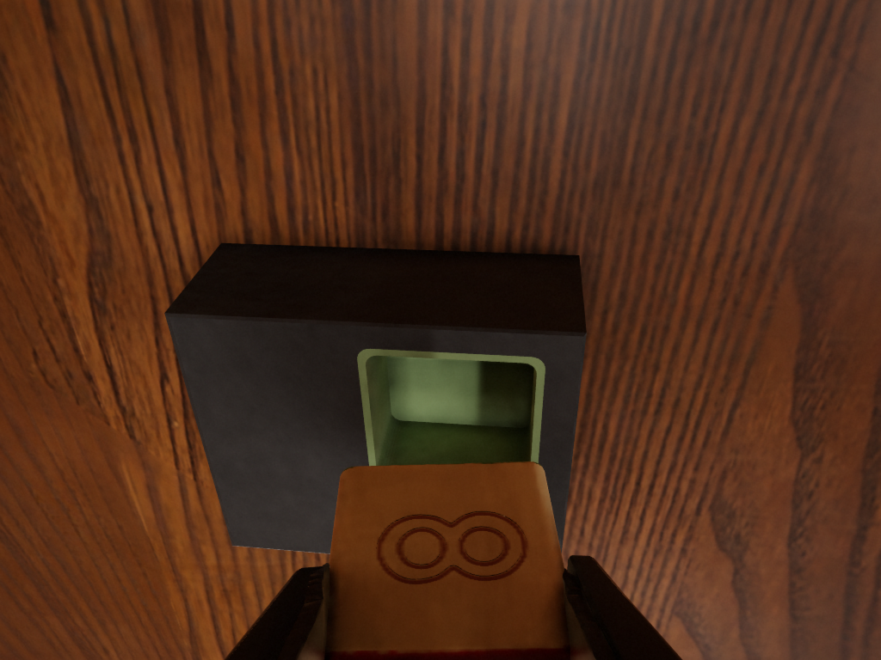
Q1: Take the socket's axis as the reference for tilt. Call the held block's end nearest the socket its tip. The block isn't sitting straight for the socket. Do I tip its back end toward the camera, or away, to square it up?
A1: Away

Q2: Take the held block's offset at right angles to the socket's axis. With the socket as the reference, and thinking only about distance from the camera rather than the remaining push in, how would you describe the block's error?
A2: Closer to the camera than the target

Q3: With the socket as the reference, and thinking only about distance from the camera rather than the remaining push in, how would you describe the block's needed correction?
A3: Further from the camera

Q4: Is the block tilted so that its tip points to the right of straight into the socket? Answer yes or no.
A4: no

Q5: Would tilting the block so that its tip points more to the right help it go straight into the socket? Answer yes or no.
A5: yes

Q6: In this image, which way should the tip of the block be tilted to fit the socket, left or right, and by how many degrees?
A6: Right, 8 degrees

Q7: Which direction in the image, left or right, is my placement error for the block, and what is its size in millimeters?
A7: Right, 1 mm
